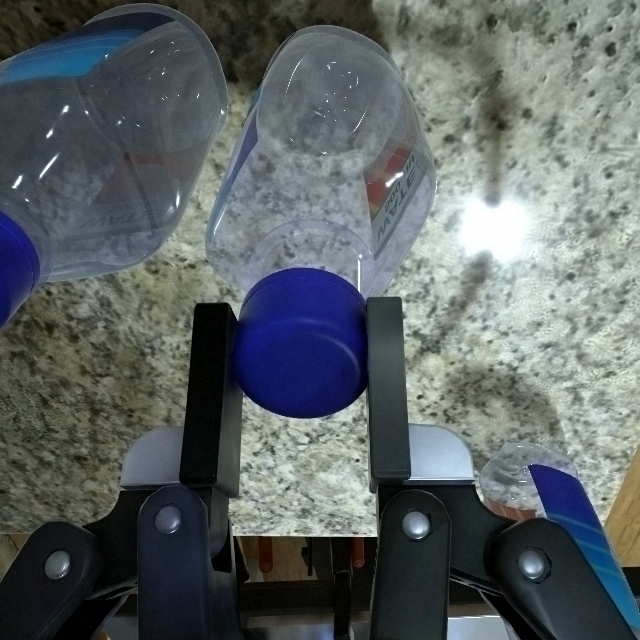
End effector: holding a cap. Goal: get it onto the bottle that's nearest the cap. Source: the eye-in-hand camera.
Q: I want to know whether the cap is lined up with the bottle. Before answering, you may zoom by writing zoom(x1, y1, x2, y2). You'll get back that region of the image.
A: zoom(210, 210, 390, 390)
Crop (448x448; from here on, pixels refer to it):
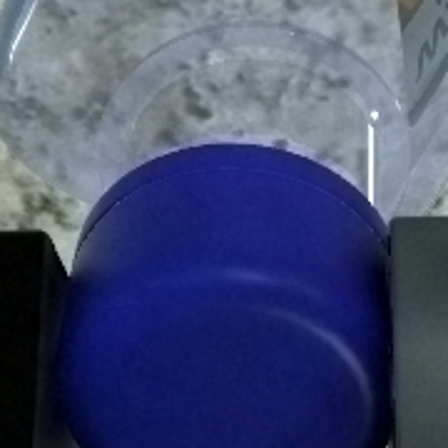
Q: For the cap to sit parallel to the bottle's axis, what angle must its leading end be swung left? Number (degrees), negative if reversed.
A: -1
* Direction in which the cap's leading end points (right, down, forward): [0.03, -0.62, 0.79]
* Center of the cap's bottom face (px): [237, 279]
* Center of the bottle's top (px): [246, 249]
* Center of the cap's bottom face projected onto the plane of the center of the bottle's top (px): [238, 267]
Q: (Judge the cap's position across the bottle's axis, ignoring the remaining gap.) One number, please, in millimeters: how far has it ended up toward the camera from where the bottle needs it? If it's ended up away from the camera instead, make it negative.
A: -2 mm
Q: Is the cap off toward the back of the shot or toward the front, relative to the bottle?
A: Toward the back
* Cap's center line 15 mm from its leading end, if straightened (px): [226, 386]
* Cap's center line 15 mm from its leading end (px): [228, 387]
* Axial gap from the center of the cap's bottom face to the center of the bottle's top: 2 mm
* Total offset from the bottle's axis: 2 mm
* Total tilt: 1°
